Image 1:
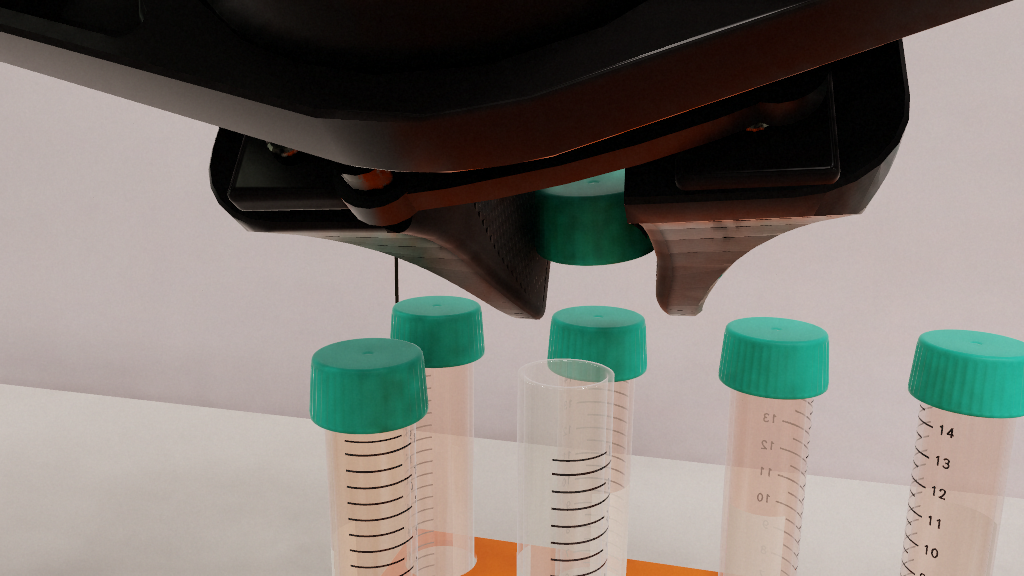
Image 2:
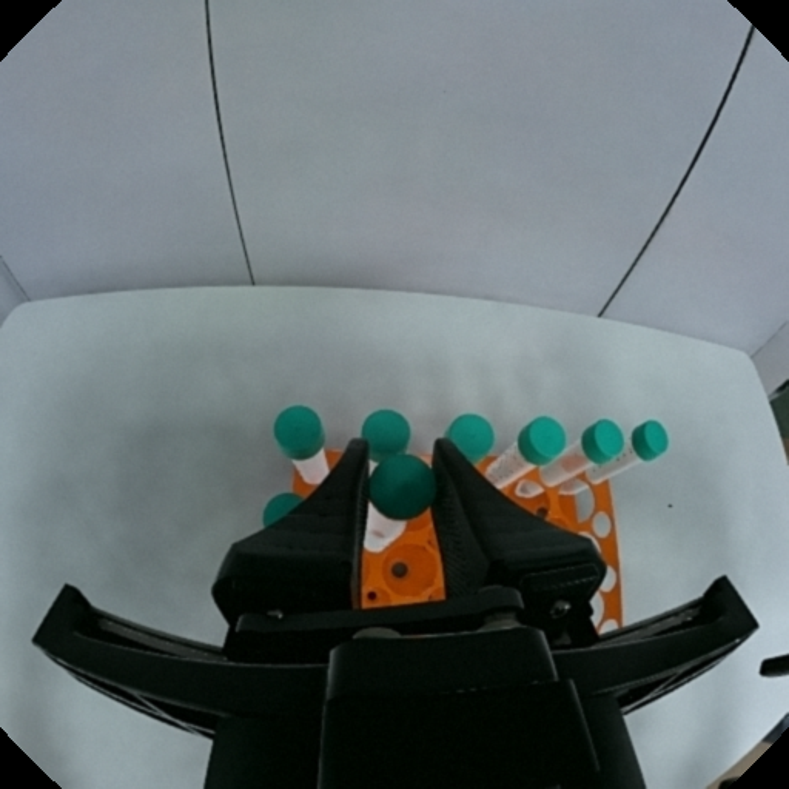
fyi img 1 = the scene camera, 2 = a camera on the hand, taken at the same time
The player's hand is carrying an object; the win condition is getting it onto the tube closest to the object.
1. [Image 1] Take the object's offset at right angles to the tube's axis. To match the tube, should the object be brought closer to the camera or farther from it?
Closer
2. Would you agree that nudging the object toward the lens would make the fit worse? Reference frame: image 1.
No
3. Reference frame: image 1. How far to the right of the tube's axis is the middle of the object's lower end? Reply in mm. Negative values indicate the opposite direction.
4.8
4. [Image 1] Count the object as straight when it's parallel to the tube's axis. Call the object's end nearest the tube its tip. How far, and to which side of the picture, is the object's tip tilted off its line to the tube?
5° to the right
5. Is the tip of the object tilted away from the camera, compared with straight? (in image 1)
Yes
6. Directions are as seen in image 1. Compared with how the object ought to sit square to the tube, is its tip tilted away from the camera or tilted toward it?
Away from the camera
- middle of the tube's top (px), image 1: (566, 372)
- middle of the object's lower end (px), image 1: (597, 244)
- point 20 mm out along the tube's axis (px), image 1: (568, 257)
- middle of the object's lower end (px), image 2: (401, 488)
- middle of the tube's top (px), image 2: (384, 519)
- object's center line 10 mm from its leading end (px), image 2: (402, 486)
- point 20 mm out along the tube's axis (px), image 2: (389, 510)
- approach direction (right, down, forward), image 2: [-0.10, 0.47, 0.88]
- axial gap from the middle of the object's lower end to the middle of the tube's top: 21.2 mm
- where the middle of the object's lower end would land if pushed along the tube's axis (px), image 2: (394, 500)
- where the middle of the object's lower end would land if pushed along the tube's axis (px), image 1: (594, 361)
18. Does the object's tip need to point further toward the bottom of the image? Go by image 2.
Yes
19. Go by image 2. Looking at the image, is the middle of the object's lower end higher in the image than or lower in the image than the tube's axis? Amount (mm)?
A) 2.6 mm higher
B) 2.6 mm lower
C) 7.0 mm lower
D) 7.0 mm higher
D
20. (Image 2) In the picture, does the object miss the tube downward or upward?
It misses upward in the picture.
